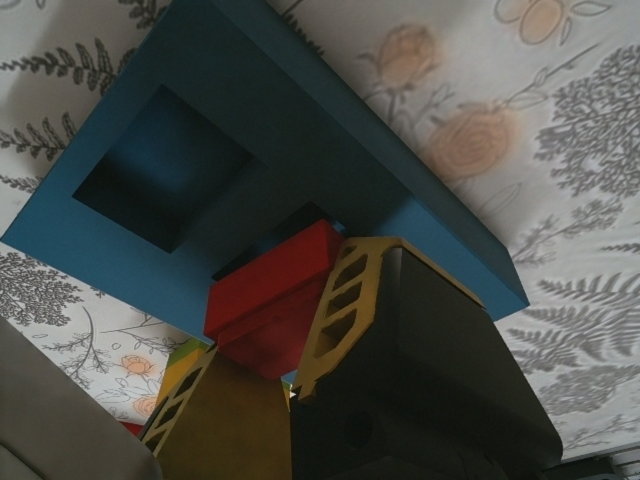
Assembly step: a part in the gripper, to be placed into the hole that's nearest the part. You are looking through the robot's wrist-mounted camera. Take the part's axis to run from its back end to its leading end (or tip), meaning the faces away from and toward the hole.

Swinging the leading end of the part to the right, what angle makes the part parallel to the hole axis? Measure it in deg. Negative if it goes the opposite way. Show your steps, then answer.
Leading end at (294, 279)
20 mm back along its center line: (296, 329)
If it were straight, that would be at (291, 329)
The difference has a component of 5.0 px to the right
At about 3.31 px/mm, that's 5.0 / 3.31 = 1.5 mm
Its back end leans asin(1.5 / 20) = 4° that way, so its leading end points to the left
Answer: +4
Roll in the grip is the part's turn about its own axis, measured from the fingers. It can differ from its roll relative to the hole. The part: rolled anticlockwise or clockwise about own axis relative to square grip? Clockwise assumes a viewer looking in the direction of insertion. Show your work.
Across its leading end, its midline runs from (242, 308) to (353, 246)
Square in the fingers, that would run from (249, 312) to (346, 241)
So it's rolled about 8° clockwise
Answer: clockwise
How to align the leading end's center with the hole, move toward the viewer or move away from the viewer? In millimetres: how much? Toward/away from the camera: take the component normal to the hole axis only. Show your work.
Leading end at (294, 279), hole at (294, 267)
Gap along the axis ≈ 5.4 mm
Pushed straight in, it lands at (295, 267)
Its miss has a component of 0.6 px toward the viewer
Scale that way ≈ 1.96 px/mm
Offset = 0.6 / 1.96 = 0.3 mm
Answer: away, 0.3 mm
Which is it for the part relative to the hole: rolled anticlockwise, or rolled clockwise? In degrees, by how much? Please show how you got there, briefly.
Across its leading end, its midline runs from (242, 308) to (353, 246)
Matched to the hole, that would run from (248, 311) to (347, 241)
So it's rolled about 8° clockwise
Answer: clockwise, 8°
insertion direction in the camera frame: [0.01, -0.70, 0.72]
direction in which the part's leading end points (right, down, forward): [-0.07, -0.70, 0.71]
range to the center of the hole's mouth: 15.4 cm
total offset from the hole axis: 0.5 mm
